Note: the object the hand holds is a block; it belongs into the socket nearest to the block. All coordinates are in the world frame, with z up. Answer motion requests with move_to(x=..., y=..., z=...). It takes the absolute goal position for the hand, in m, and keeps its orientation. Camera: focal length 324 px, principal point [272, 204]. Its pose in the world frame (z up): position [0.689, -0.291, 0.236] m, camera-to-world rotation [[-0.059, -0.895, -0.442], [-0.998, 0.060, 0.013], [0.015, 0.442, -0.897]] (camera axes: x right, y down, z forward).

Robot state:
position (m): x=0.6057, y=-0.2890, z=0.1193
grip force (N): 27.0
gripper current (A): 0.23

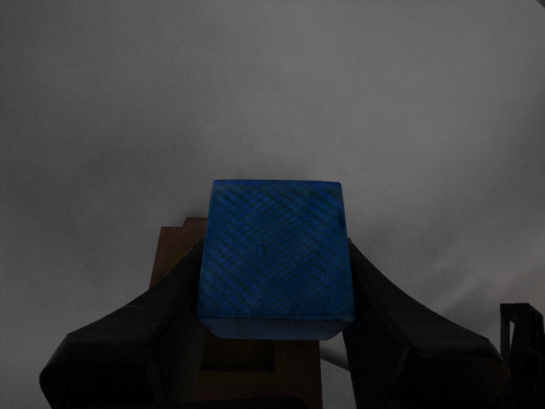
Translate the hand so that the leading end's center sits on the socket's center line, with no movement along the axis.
move_to(x=0.6023, y=-0.2637, z=0.1273)
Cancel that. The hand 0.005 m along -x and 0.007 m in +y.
move_to(x=0.6007, y=-0.2820, z=0.1193)
